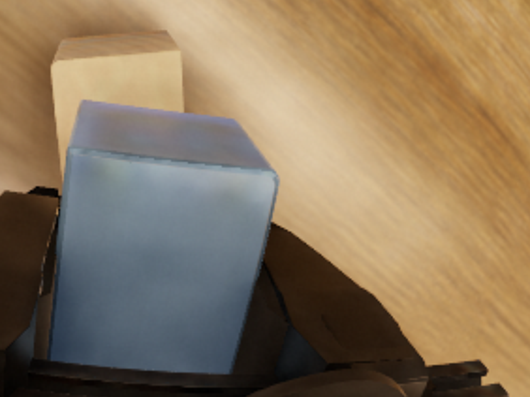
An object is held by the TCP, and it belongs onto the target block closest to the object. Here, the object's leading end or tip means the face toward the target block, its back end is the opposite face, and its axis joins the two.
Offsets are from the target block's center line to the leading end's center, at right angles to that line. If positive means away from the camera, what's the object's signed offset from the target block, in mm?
+5 mm
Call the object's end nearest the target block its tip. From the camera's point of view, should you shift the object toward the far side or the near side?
The near side
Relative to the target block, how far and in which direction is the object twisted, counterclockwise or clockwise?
It's twisted 11° clockwise.
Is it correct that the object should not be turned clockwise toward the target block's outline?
Yes
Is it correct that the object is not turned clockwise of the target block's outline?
No
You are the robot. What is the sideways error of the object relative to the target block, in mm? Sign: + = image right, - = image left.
+2 mm
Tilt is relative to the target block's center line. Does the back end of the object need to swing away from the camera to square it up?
Yes
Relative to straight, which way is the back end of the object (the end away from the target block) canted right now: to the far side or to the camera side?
Camera side
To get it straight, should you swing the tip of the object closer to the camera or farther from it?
closer
